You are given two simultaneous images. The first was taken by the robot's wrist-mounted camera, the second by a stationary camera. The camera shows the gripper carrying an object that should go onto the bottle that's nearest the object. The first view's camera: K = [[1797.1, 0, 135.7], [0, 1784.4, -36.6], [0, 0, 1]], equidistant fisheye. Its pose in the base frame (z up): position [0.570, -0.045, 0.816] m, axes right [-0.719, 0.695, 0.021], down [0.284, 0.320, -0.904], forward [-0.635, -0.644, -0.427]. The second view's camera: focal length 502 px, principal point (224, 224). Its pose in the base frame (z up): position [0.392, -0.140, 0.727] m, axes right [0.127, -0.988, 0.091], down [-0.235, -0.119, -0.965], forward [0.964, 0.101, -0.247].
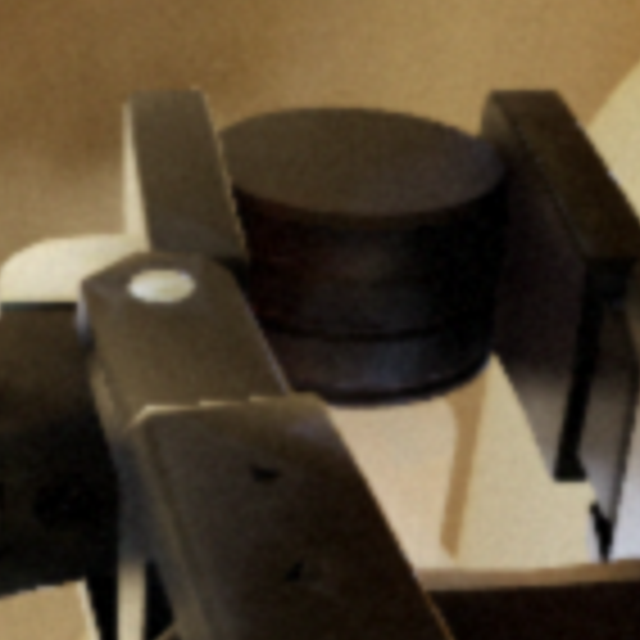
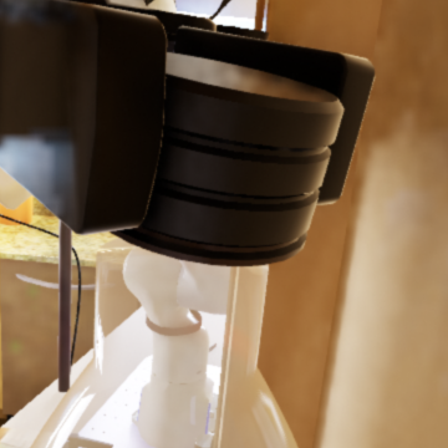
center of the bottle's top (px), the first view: (328, 421)
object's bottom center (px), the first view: (341, 336)
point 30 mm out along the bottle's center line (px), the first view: (355, 162)
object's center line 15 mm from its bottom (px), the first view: (351, 195)
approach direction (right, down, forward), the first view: [-0.02, 0.90, 0.43]
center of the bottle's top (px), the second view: (183, 256)
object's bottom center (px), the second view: (198, 213)
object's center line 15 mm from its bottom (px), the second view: (220, 104)
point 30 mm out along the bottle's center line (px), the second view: (200, 40)
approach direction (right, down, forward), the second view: [-0.09, 0.96, 0.25]
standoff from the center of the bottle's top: 7.4 mm
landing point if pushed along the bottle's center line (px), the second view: (194, 265)
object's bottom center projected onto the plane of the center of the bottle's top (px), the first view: (335, 395)
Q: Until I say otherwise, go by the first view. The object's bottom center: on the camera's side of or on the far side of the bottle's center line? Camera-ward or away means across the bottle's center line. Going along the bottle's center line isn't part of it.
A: far side
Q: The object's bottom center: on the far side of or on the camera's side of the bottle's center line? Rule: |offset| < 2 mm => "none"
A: far side
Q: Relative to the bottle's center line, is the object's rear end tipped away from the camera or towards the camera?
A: away
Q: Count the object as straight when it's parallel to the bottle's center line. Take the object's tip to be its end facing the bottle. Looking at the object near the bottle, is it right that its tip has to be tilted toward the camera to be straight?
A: No
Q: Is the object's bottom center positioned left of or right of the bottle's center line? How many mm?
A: right, 0.4 mm
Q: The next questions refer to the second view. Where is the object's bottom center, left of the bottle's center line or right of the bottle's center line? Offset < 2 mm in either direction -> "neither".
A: neither
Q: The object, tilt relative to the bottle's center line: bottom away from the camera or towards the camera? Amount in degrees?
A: away, 8°
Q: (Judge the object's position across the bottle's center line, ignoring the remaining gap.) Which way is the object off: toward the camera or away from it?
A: Toward the camera, 3.9 mm.
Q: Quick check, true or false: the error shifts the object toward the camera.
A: True
